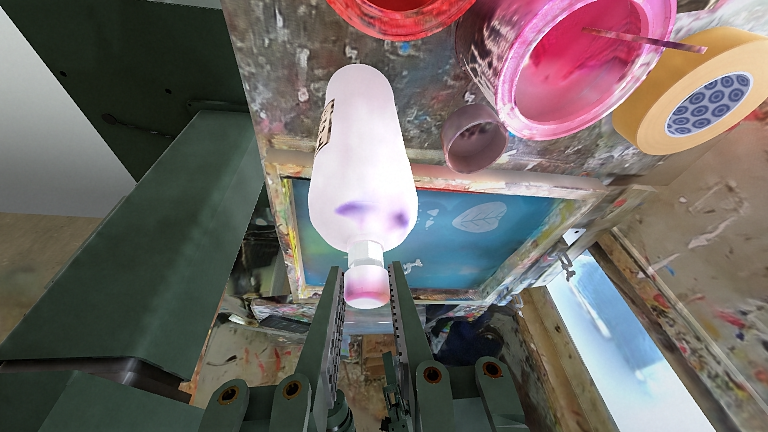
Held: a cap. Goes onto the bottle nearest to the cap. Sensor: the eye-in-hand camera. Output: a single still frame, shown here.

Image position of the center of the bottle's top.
(366, 267)
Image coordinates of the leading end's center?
(366, 276)
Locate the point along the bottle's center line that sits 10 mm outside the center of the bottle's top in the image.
(366, 281)
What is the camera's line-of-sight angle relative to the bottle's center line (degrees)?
59
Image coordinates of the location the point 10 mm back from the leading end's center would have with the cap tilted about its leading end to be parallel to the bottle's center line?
(367, 291)
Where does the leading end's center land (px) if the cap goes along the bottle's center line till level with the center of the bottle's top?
(366, 268)
